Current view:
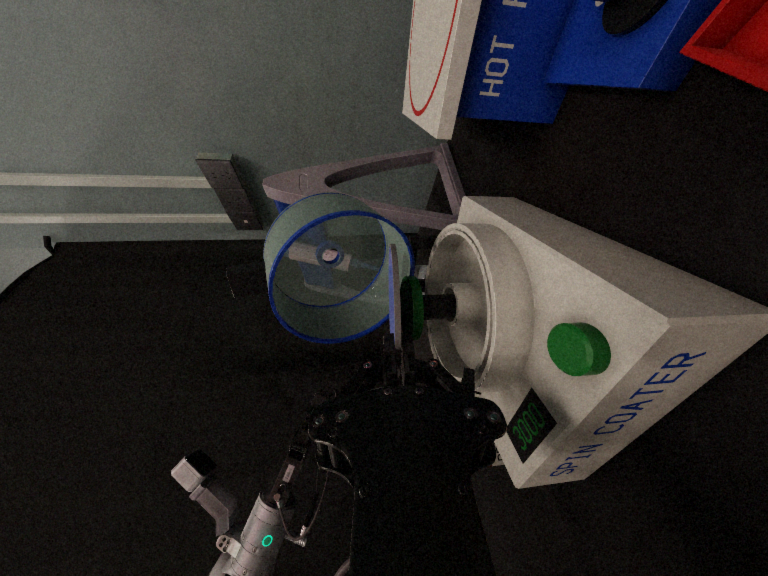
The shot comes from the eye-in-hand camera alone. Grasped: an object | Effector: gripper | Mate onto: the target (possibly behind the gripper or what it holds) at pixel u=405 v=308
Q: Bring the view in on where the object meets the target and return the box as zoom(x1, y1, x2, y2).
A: zoom(280, 220, 500, 440)
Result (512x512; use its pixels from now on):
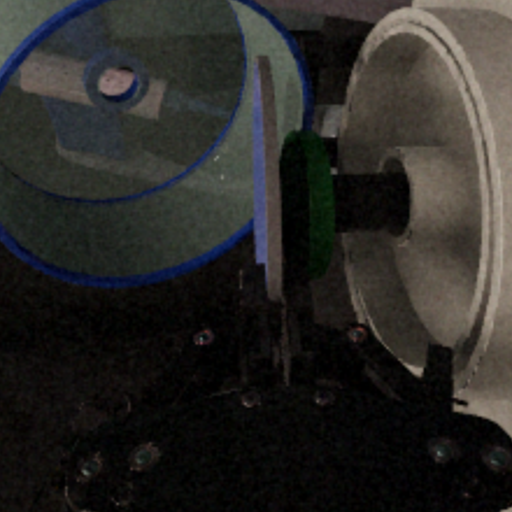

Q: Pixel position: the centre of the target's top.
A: (292, 205)

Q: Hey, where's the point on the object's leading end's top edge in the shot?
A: (264, 60)

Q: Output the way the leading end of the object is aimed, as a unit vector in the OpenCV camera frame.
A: [1.00, -0.03, 0.01]

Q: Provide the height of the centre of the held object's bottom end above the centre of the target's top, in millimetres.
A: 7.8 mm

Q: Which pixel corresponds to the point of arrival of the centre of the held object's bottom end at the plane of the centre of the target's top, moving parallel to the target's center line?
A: (290, 206)

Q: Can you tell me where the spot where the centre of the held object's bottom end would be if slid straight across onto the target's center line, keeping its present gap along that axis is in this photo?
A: (270, 205)

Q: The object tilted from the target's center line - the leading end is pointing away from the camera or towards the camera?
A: Towards

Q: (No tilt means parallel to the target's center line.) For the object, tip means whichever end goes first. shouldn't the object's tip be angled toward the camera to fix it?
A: no

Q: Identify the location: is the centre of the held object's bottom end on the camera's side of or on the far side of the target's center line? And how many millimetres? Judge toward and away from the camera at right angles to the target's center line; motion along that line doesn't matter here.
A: Can't tell exactly from this view: somewhere between 4.0 mm to the camera's side and 13.0 mm to the far side. I'd look again from closer, or from another side.
